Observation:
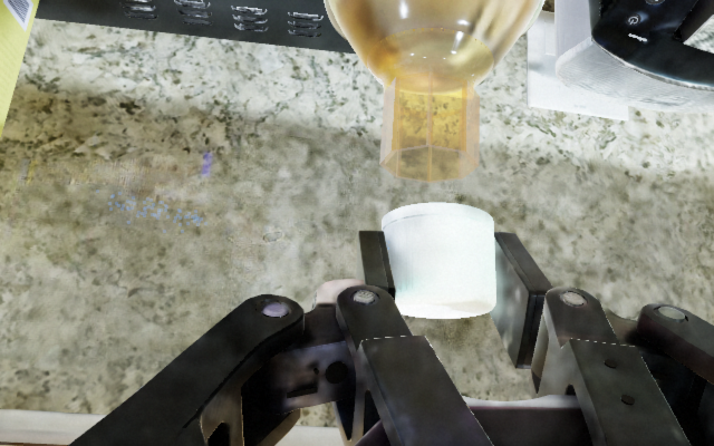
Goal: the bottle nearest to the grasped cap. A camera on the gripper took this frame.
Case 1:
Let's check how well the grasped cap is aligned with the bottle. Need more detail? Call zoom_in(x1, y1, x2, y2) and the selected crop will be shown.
zoom_in(330, 130, 570, 370)
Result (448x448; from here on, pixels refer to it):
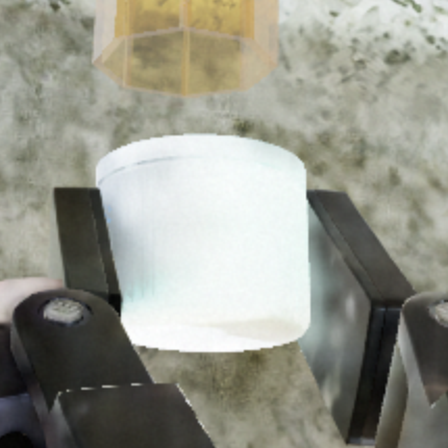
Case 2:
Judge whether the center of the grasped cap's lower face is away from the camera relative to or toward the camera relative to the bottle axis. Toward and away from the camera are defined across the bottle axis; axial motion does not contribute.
Away
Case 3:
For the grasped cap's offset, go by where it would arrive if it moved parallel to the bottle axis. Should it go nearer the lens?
Yes
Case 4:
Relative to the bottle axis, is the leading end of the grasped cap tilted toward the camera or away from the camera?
Away
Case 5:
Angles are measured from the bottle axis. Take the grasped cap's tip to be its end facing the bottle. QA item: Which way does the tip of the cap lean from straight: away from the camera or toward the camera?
The tip leans 3.9° away from the camera.
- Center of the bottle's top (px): [183, 65]
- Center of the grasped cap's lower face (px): [198, 172]
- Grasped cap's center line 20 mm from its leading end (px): [197, 300]
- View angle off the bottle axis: 67.1 deg
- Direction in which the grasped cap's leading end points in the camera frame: [0.06, -0.93, 0.36]
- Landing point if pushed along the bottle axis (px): [200, 96]
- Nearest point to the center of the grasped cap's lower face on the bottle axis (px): [181, 147]
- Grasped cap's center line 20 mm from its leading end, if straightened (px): [196, 302]
